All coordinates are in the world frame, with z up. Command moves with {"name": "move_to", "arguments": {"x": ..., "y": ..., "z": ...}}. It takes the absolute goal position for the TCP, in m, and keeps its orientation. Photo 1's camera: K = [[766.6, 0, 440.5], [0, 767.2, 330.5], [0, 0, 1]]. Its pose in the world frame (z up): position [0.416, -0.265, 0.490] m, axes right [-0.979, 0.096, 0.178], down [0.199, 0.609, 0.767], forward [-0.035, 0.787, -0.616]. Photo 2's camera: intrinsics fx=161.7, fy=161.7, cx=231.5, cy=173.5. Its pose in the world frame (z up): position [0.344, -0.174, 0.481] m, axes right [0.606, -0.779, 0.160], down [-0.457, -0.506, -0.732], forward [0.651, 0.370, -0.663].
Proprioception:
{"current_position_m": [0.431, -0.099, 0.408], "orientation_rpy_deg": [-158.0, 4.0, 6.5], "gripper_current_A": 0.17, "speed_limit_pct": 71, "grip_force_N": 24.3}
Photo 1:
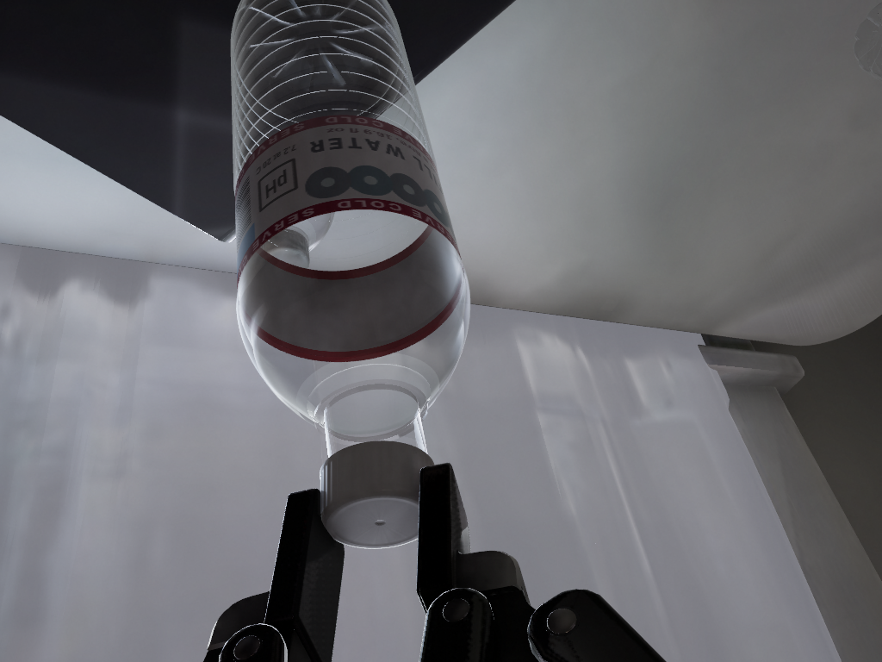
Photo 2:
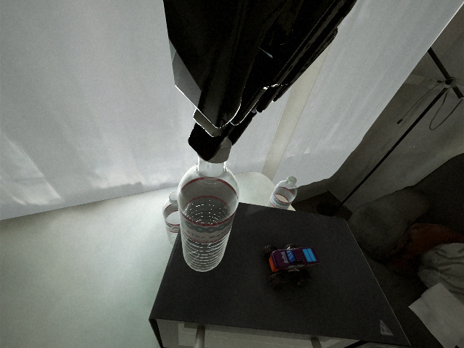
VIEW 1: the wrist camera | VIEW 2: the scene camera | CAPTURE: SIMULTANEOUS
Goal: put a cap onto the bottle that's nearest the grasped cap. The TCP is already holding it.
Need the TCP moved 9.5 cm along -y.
{"name": "move_to", "arguments": {"x": 0.431, "y": -0.194, "z": 0.408}}
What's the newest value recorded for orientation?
[-158.0, 4.0, 6.5]
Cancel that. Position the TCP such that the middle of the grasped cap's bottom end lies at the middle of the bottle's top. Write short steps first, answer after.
Now at [0.431, -0.099, 0.408]
Move by [-0.001, -0.001, -0.016]
x: 0.431 - 0.001 = 0.430
y: -0.099 - 0.001 = -0.100
z: 0.408 - 0.016 = 0.392
So: {"name": "move_to", "arguments": {"x": 0.430, "y": -0.100, "z": 0.392}}
